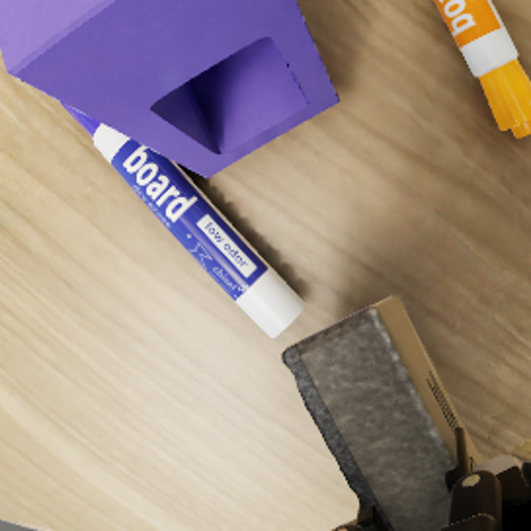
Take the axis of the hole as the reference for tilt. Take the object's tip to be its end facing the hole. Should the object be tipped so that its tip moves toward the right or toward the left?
Its tip should move toward the left.
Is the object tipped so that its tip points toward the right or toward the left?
Its tip points toward the right.
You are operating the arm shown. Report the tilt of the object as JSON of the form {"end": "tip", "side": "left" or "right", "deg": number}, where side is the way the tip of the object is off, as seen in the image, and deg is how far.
{"end": "tip", "side": "right", "deg": 3}
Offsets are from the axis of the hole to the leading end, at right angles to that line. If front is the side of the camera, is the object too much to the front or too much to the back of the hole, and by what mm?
Too much to the back, 34.6 mm.
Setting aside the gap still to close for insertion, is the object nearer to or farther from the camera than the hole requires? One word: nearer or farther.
farther
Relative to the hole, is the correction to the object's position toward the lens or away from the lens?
Toward the lens
